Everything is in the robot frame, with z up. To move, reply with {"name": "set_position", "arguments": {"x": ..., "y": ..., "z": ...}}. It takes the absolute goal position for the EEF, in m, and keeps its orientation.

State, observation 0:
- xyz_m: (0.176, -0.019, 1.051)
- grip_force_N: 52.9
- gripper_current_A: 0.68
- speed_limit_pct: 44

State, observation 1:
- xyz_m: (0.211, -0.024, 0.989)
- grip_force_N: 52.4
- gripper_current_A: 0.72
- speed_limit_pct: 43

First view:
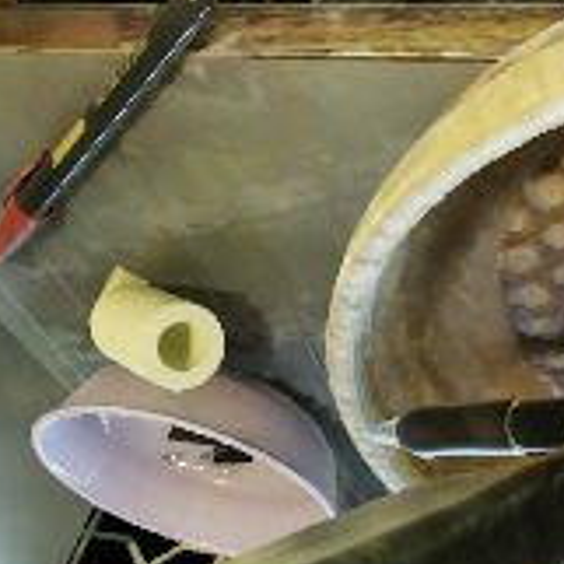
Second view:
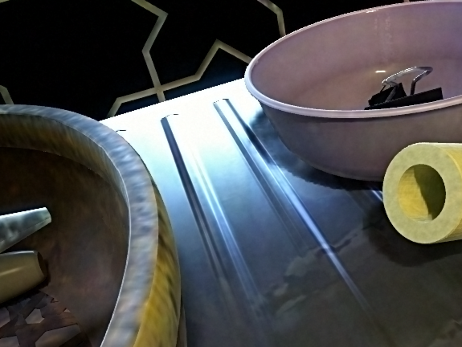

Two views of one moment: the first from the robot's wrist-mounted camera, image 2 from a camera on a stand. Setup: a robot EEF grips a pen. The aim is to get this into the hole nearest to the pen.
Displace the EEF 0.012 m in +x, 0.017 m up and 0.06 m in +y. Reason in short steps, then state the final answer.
Now at (0.211, -0.024, 0.989)
Move by (0.012, 0.060, 0.017)
x: 0.211 + 0.012 = 0.223
y: -0.024 + 0.060 = 0.036
z: 0.989 + 0.017 = 1.006
So: {"name": "set_position", "arguments": {"x": 0.223, "y": 0.036, "z": 1.006}}

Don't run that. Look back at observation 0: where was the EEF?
(0.176, -0.019, 1.051)
